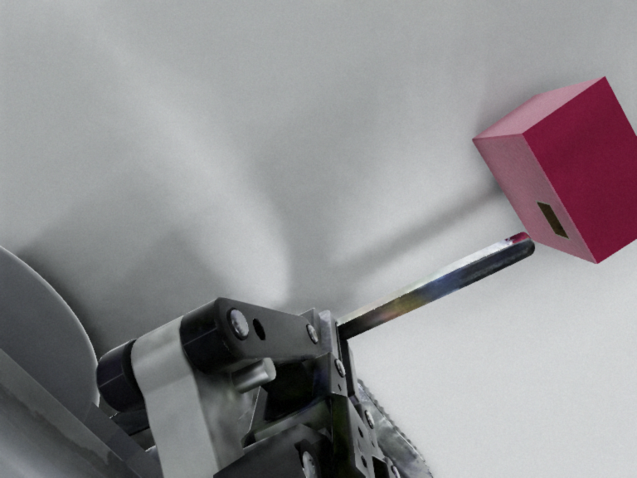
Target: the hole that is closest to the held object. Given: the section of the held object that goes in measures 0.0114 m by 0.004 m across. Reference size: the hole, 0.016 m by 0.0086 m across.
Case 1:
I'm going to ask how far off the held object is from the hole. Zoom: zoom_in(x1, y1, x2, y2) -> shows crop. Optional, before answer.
zoom_in(430, 180, 580, 330)
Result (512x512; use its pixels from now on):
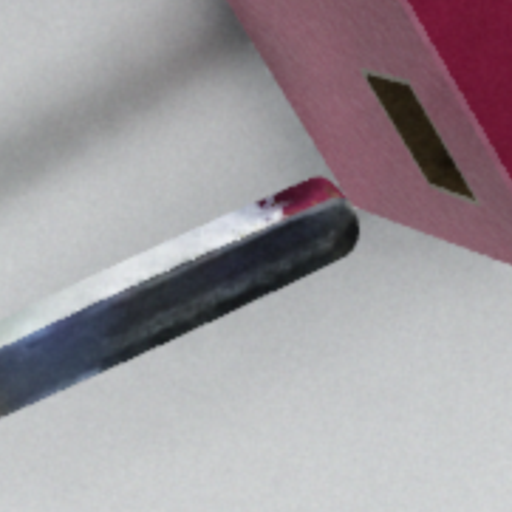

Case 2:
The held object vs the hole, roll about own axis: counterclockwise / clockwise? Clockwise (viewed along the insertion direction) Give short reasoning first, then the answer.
Across its leading end, its midline runs from [338, 199] to [358, 218]
Matched to the hole, that would run from [340, 204] to [356, 212]
So it's rolled about 23° clockwise
Final answer: clockwise

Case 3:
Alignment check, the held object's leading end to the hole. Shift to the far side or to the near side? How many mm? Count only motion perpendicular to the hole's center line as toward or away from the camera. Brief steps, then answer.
Leading end at [348, 208], hole at [418, 135]
Gap along the axis ≈ 9.6 mm
Pushed straight in, it lands at [421, 160]
Its miss has a component of 14.2 px to the far side
Scale that way ≈ 3.38 px/mm
Offset = 14.2 / 3.38 = 4.2 mm
Final answer: near side, 4.2 mm

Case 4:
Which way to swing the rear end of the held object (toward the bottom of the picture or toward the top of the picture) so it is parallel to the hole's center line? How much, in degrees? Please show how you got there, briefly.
Leading end at [348, 208]
30 mm back along its center line: [103, 320]
If it were straight, that would be at [126, 355]
The difference has a component of 42.1 px toward the top of the picture
At about 8.88 px/mm, that's 42.1 / 8.88 = 4.7 mm
Its rear end leans asin(4.7 / 30) = 9° that way, so its leading end points toward the bottom of the picture
Final answer: down, 9°

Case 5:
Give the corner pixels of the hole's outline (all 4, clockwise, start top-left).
[363, 73], [407, 82], [476, 200], [430, 185]

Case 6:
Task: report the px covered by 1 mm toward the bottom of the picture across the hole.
9.4

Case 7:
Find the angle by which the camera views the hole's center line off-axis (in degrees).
70°

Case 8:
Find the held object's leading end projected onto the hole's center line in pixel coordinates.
[344, 185]

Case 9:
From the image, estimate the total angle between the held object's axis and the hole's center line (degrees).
9°
